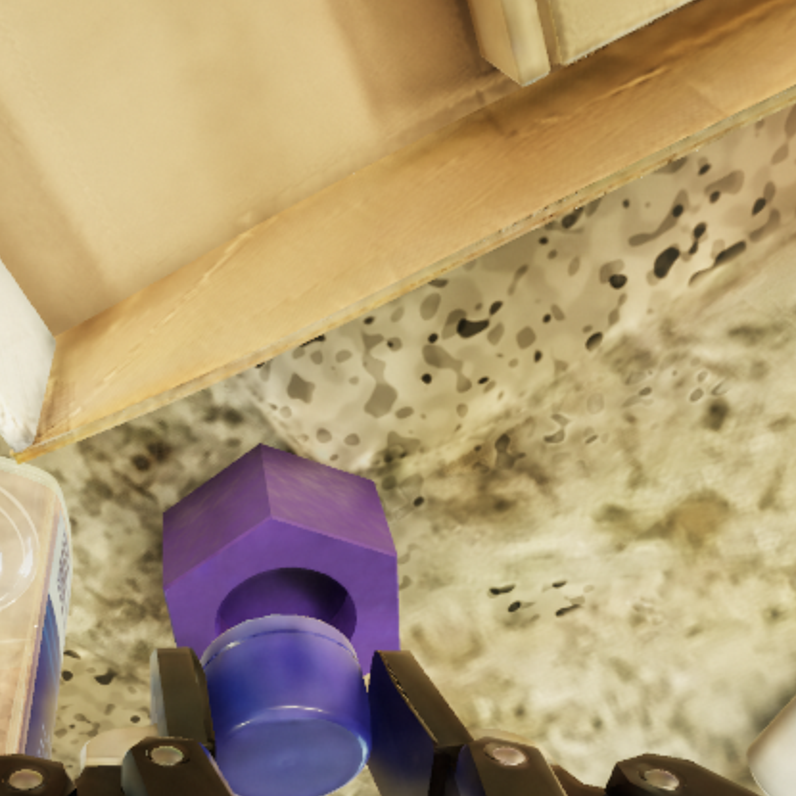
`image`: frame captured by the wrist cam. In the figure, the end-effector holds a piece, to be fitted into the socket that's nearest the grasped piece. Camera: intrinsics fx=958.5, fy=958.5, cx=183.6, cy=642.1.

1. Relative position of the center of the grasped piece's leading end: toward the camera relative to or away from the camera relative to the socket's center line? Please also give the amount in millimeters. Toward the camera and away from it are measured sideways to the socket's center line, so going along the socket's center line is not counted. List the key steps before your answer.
Leading end at [276, 667], socket at [285, 624]
Gap along the axis ≈ 36.4 mm
Pushed straight in, it lands at [261, 555]
Its miss has a component of 72.5 px toward the camera
Scale that way ≈ 3.54 px/mm
Offset = 72.5 / 3.54 = 20.5 mm
Answer: 20.5 mm toward

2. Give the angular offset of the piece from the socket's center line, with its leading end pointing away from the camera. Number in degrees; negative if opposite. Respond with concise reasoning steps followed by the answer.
If it were straight, the piece would be seen about 42° from end-on
It's seen about 49° from end-on
Its back end leans 49 - 42 = 7° away from the camera, so its leading end points toward the camera
Answer: -7

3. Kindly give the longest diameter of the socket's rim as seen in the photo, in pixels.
142

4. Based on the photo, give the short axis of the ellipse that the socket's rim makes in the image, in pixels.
108

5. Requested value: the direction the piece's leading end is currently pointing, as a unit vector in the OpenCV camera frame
[-0.04, -0.74, 0.68]

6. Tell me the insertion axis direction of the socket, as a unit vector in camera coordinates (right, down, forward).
[-0.02, -0.65, 0.76]

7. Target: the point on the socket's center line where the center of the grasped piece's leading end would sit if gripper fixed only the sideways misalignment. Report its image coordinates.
[303, 740]

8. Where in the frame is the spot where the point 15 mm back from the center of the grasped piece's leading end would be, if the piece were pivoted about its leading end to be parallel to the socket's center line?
[283, 724]

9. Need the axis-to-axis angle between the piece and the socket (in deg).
7

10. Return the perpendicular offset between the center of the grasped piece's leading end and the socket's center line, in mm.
20.8
